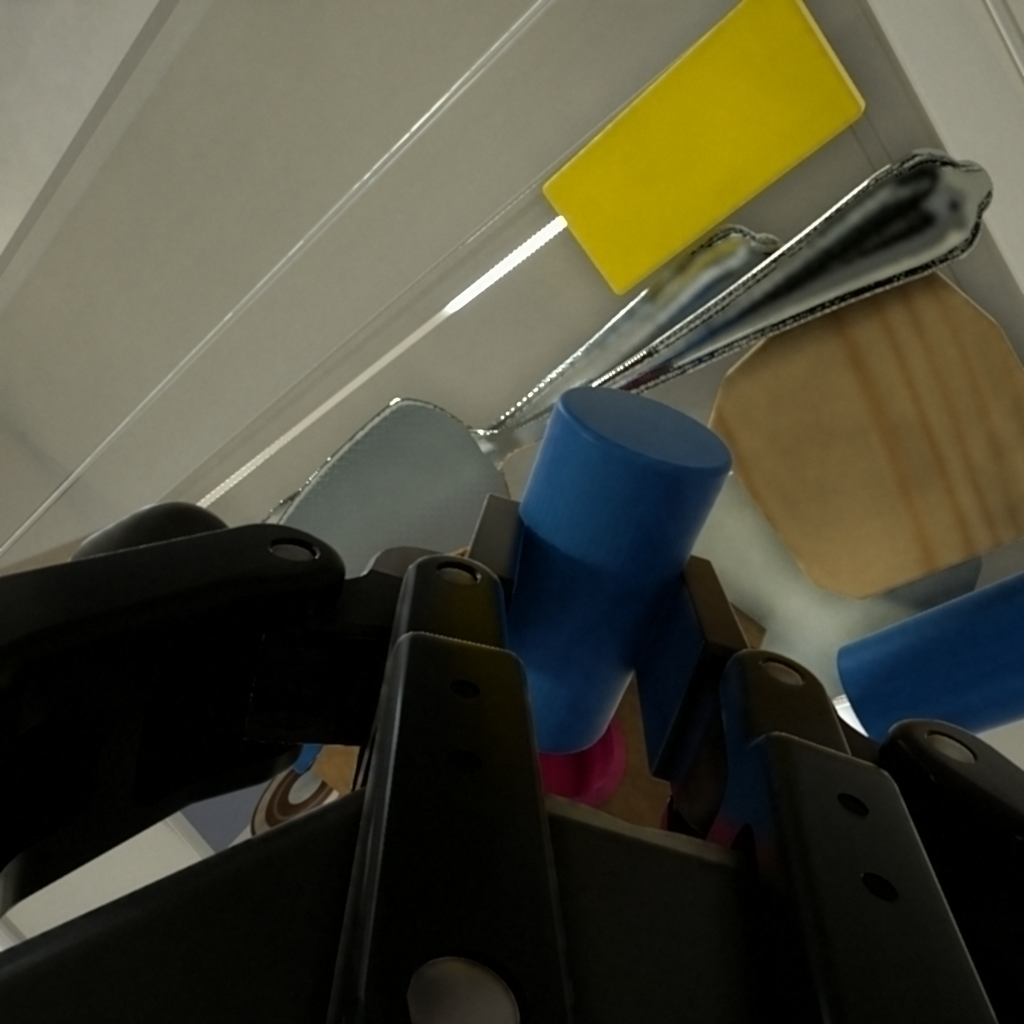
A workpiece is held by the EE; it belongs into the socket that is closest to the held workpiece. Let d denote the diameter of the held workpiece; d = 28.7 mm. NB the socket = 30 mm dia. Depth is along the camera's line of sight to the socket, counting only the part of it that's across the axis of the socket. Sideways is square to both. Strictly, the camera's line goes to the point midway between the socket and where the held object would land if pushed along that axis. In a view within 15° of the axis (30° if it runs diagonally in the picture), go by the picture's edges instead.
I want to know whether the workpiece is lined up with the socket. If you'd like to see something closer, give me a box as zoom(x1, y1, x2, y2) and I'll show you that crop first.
zoom(250, 394, 880, 1024)
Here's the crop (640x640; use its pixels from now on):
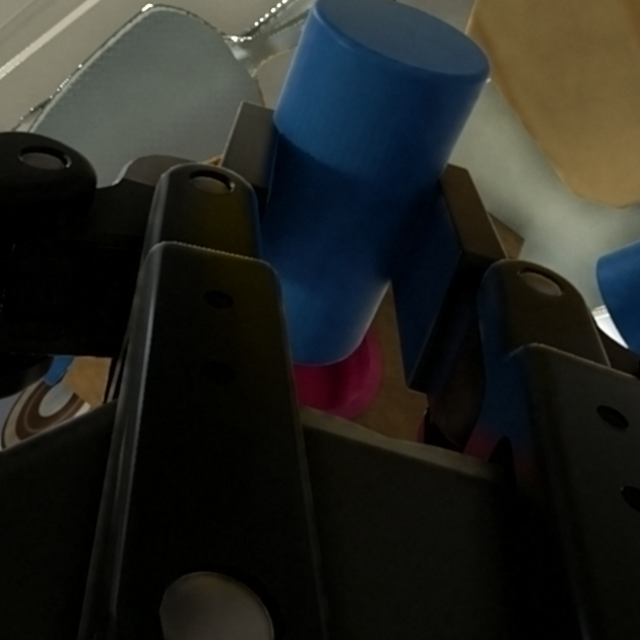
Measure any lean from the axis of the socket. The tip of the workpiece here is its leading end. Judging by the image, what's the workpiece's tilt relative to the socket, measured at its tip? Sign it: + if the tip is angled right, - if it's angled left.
13°
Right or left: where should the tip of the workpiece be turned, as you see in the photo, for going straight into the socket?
left
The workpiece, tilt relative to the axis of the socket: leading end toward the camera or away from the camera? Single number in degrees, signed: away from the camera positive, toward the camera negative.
-5
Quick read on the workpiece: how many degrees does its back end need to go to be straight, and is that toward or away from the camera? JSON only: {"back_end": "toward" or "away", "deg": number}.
{"back_end": "toward", "deg": 5}
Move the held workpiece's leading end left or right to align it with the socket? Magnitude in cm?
0.49 cm right
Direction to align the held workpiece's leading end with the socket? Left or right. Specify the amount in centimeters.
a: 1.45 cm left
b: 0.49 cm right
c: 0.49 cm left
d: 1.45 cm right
b
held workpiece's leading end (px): (288, 307)
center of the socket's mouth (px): (301, 334)
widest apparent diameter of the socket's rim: 161 px
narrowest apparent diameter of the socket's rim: 115 px
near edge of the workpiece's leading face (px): (250, 349)
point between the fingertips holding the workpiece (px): (335, 188)
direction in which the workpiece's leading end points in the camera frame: [-0.29, 0.84, 0.46]
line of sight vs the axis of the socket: 44°
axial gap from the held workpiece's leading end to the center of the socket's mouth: 0.59 cm
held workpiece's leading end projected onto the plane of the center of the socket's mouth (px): (274, 325)
